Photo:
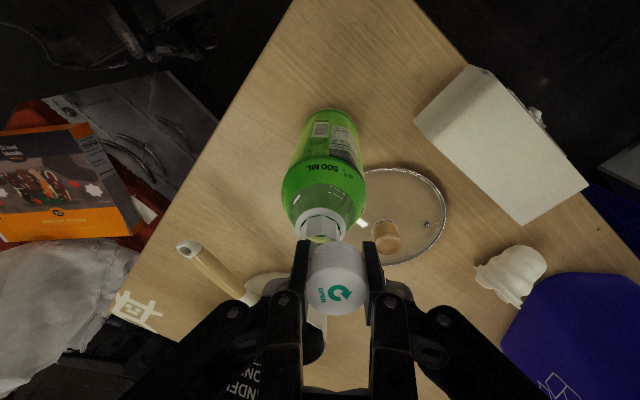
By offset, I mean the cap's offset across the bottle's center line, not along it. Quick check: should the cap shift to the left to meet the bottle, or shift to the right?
It should shift to the left.
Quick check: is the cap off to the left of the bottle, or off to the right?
It's off to the right.
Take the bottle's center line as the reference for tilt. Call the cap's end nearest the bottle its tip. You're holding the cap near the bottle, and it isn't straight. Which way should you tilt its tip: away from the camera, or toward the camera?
toward
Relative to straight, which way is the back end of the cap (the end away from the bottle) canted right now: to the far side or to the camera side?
Camera side
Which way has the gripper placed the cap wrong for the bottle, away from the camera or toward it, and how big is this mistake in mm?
Toward the camera, 4.1 mm.
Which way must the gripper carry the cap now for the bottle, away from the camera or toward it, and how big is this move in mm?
Away from the camera, 4.1 mm.
